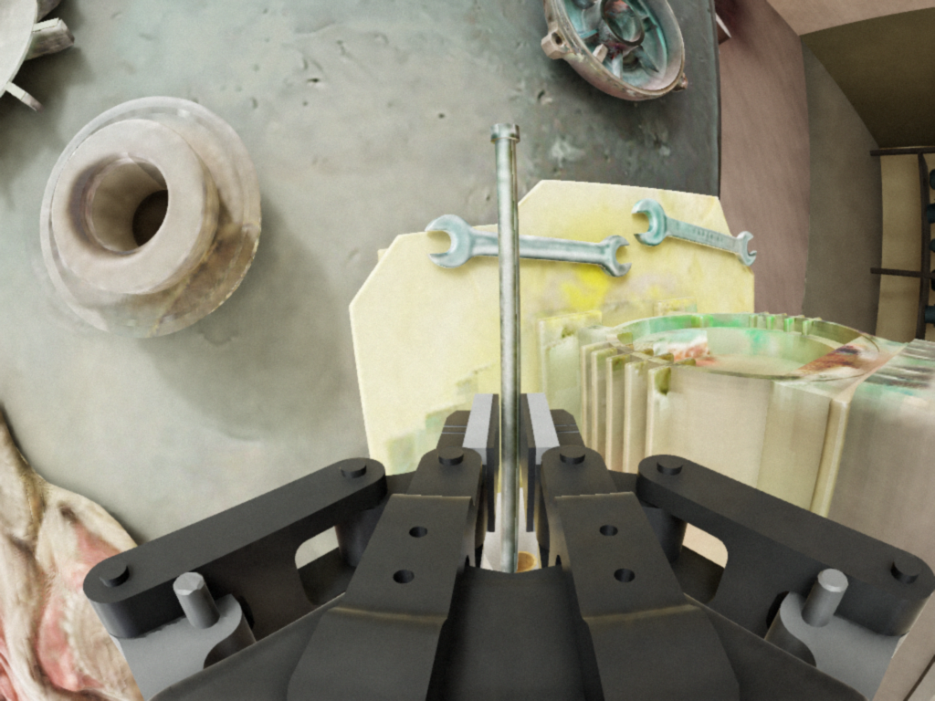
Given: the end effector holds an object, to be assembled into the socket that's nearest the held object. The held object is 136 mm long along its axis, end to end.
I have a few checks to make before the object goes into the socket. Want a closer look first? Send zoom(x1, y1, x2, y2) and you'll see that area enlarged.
zoom(460, 460, 600, 600)
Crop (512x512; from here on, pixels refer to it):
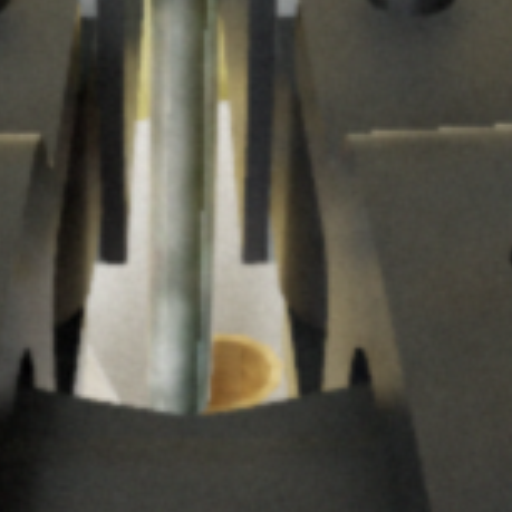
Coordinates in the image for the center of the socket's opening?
(216, 372)
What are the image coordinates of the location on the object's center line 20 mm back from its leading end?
(181, 216)
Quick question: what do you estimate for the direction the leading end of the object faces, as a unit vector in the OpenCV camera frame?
[0.02, 0.99, 0.16]
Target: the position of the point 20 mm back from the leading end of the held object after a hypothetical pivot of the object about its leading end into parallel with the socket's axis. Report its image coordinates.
(167, 221)
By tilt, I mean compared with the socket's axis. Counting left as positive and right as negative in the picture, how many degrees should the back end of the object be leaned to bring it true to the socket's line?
3°
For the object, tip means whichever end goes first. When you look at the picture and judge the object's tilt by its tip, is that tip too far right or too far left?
The tip is too far left.
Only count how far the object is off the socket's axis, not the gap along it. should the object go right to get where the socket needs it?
yes
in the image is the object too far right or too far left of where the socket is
too far left
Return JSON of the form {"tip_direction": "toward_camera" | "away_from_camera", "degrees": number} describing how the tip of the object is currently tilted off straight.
{"tip_direction": "toward_camera", "degrees": 2}
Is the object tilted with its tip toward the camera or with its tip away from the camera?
It's tilted 2° with its tip toward the camera.
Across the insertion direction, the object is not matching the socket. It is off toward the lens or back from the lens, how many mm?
Toward the lens, 5.8 mm.
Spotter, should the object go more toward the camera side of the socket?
No
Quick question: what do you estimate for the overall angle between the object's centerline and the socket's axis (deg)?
4
